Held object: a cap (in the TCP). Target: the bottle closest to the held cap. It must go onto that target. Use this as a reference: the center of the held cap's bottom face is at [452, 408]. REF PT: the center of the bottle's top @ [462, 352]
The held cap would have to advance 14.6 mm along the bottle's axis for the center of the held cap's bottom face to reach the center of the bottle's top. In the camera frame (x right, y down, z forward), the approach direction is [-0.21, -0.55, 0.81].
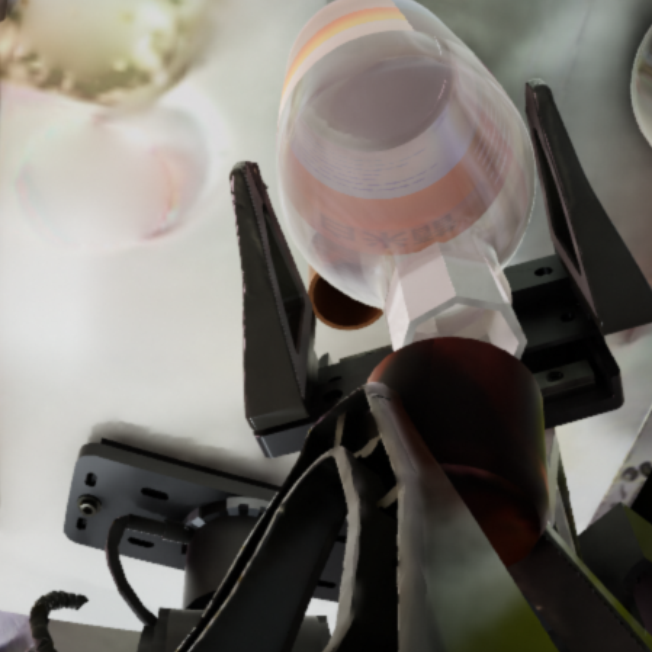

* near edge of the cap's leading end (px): [429, 337]
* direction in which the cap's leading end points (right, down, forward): [0.00, -0.61, 0.79]
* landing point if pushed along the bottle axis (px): [437, 355]
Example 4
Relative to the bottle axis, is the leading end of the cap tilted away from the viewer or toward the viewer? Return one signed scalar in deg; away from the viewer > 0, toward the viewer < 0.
-1
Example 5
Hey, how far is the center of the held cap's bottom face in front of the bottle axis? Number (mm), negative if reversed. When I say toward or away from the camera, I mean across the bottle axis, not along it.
1
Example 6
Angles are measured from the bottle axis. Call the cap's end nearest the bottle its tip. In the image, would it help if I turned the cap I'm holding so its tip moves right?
No
